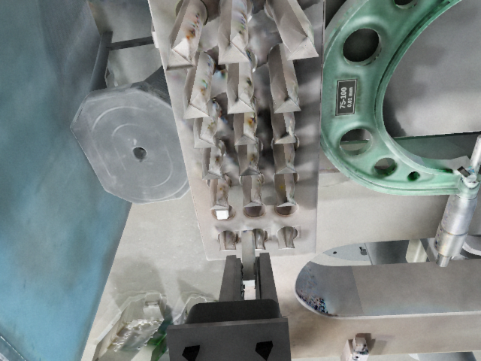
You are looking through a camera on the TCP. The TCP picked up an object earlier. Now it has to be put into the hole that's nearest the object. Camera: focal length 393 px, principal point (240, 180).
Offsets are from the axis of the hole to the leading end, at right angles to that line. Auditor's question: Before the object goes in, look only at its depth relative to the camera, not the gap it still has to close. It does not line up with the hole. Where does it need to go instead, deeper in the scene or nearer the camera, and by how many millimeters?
Deeper in the scene, 2 mm

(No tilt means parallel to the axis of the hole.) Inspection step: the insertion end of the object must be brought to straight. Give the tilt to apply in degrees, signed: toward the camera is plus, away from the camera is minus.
-10°

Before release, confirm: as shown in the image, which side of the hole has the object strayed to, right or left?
Left
